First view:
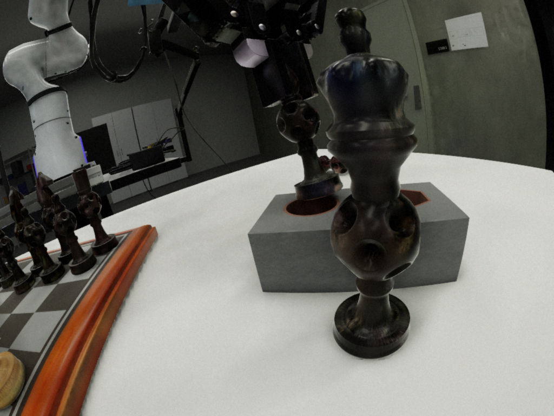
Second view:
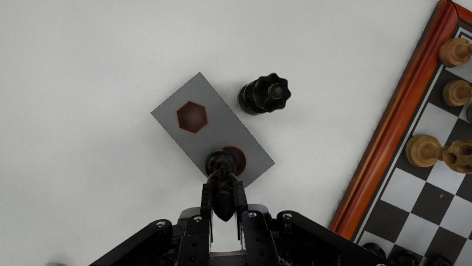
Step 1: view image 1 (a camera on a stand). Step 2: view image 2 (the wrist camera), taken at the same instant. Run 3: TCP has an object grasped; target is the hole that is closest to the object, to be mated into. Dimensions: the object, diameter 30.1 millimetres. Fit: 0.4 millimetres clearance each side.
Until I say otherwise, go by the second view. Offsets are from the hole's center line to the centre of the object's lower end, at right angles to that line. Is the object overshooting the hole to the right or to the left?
left

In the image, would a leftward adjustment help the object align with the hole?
No

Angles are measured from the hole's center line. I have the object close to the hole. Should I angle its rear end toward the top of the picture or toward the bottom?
Top

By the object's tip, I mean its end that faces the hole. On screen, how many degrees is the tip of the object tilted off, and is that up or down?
11°, up
